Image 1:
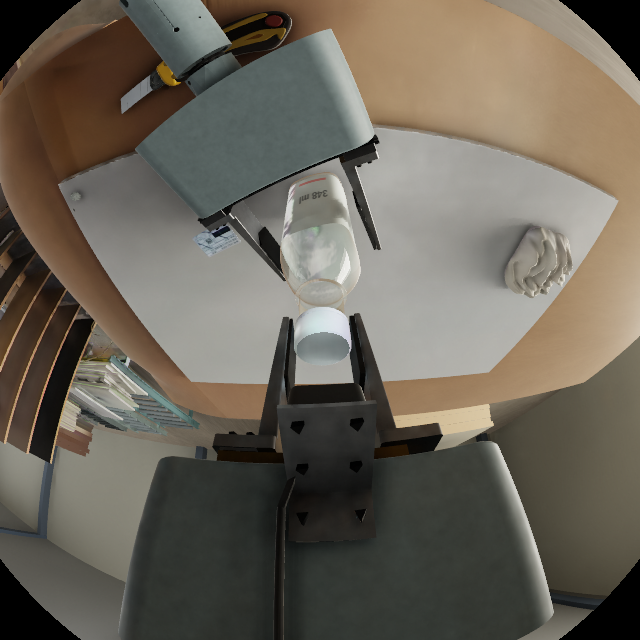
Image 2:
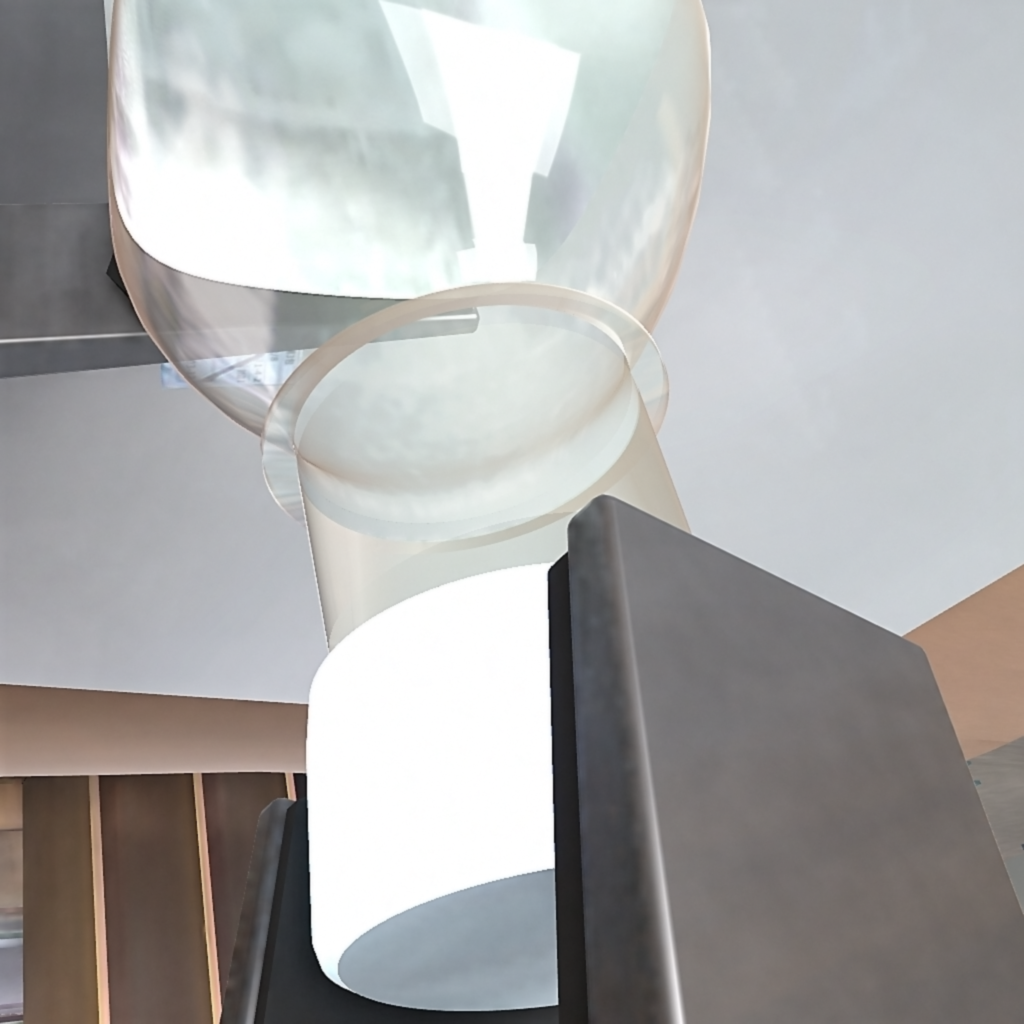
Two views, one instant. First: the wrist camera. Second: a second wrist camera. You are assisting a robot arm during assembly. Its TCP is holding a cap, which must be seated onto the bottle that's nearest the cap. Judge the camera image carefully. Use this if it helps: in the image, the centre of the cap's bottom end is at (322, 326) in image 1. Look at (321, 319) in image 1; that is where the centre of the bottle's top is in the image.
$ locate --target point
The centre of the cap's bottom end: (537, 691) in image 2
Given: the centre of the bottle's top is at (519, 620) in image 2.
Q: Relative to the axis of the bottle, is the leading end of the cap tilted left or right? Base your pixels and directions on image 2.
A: right

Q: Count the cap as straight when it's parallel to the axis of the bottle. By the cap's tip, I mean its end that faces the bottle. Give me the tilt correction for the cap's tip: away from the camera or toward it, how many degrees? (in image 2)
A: Toward the camera, 6°

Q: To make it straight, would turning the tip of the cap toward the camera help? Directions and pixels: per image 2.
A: Yes

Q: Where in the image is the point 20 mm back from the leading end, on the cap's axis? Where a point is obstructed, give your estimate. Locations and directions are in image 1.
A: (323, 349)

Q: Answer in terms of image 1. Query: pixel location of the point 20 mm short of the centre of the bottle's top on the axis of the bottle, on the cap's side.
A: (322, 343)

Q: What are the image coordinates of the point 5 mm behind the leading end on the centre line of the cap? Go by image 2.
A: (546, 746)

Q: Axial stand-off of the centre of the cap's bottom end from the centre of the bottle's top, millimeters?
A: 6.7 mm

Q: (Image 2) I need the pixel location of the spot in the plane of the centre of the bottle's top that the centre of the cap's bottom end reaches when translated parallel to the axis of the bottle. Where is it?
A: (518, 620)

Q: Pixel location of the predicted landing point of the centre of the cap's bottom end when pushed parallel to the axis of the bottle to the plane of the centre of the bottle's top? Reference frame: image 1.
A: (321, 319)
